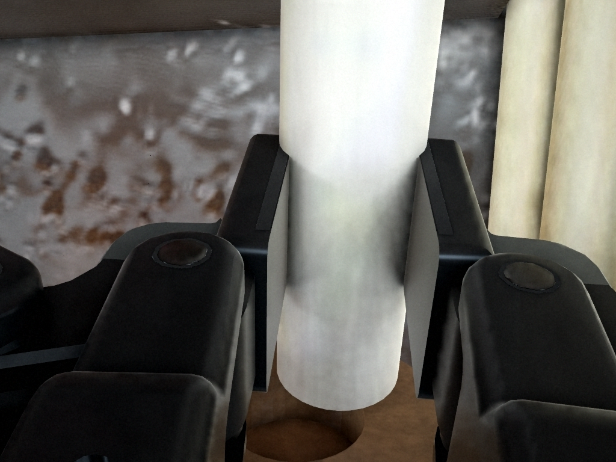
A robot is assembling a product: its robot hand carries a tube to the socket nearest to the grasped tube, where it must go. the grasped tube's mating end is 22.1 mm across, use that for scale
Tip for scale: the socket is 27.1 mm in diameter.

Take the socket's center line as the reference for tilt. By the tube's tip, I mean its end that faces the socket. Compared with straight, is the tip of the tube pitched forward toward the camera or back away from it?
The tip is pitched back away from the camera.
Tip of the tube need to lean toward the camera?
Yes
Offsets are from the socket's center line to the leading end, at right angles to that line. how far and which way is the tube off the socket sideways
8 mm right
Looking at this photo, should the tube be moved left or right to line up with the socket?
It should be moved left.
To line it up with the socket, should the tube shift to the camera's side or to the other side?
the other side
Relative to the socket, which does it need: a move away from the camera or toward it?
away
